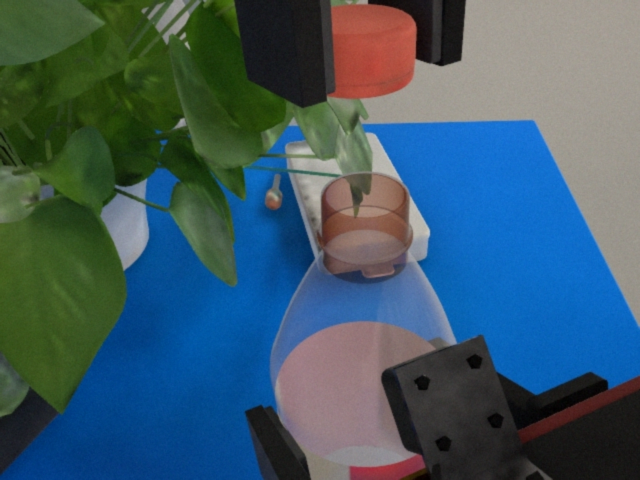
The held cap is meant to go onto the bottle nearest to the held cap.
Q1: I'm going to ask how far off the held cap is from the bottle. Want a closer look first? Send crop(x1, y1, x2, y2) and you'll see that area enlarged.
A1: crop(160, 0, 520, 360)
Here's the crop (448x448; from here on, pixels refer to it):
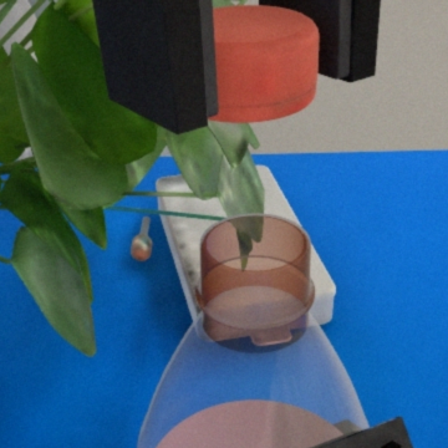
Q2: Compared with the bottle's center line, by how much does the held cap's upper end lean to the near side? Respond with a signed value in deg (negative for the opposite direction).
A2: -2
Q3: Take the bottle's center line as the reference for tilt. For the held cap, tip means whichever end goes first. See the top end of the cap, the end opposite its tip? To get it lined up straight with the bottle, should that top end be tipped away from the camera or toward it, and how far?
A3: Toward the camera, 2 degrees.
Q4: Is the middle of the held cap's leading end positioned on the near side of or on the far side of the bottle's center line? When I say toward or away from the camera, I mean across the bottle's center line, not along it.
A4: far side
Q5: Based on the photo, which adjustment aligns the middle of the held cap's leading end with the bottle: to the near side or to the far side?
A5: near side
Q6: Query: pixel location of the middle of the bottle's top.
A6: (255, 242)
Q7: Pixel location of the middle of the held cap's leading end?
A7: (244, 95)
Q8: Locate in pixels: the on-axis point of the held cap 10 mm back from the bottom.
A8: (243, 48)
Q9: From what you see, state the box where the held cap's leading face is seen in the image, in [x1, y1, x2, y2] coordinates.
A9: [173, 70, 315, 124]
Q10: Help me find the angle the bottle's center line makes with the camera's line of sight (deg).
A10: 57°
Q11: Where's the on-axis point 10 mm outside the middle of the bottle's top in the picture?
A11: (255, 204)
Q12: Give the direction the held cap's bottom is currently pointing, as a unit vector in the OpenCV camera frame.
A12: [0.05, 0.82, 0.57]
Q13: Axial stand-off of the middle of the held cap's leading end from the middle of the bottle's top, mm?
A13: 33.1 mm
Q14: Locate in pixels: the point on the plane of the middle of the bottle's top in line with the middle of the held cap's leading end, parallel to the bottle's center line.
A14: (244, 229)
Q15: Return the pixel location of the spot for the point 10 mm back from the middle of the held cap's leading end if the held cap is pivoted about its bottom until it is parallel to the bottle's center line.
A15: (244, 48)
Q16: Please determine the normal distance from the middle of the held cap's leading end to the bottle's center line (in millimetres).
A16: 5.8 mm
